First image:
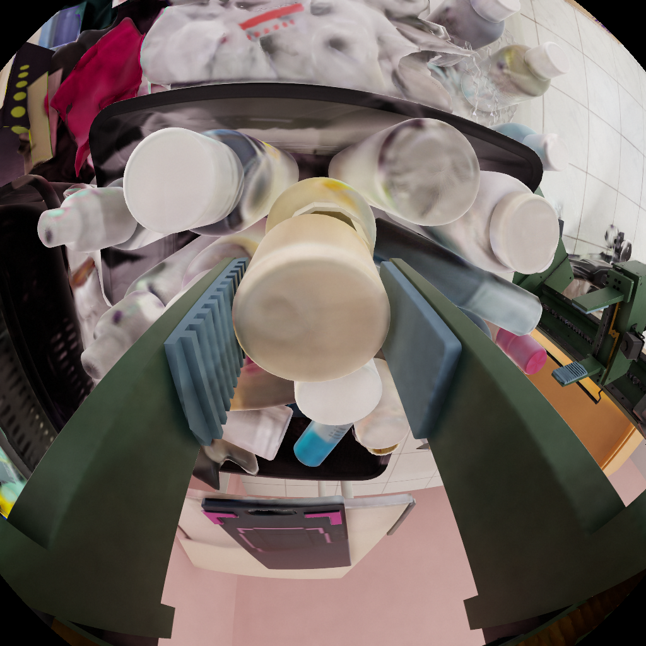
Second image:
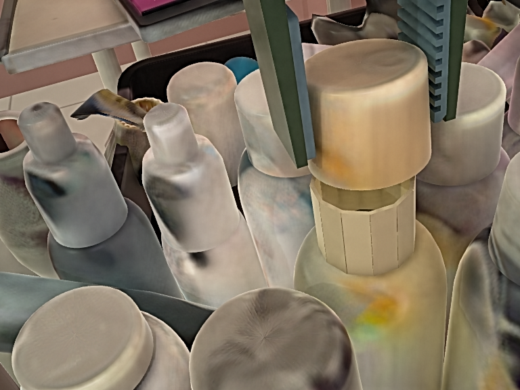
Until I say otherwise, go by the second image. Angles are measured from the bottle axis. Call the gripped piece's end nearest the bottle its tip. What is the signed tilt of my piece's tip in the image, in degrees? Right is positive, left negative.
2°

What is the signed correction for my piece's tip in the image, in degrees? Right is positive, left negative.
-2°

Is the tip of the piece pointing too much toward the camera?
Yes

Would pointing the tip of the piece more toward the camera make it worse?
Yes

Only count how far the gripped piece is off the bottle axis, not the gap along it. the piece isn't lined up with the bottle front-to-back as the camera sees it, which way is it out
back, away from the camera

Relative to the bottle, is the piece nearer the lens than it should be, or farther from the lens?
Farther

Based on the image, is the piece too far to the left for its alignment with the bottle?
No
